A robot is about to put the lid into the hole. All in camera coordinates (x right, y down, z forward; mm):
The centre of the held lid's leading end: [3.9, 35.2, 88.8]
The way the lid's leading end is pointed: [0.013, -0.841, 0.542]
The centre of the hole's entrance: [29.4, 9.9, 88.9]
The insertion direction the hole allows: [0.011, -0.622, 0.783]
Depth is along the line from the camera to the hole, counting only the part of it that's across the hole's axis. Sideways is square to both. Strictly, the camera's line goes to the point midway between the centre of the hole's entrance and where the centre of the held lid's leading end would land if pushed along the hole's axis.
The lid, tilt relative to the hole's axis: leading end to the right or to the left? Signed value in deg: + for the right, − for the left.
4
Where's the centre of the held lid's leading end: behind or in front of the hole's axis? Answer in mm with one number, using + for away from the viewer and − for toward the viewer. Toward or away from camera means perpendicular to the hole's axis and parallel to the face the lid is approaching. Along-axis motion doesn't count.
14
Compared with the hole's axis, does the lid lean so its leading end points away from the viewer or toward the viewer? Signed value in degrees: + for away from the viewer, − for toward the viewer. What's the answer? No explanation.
-18
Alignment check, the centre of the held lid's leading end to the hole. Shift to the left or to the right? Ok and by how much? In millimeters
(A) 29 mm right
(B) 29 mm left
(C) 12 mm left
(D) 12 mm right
A
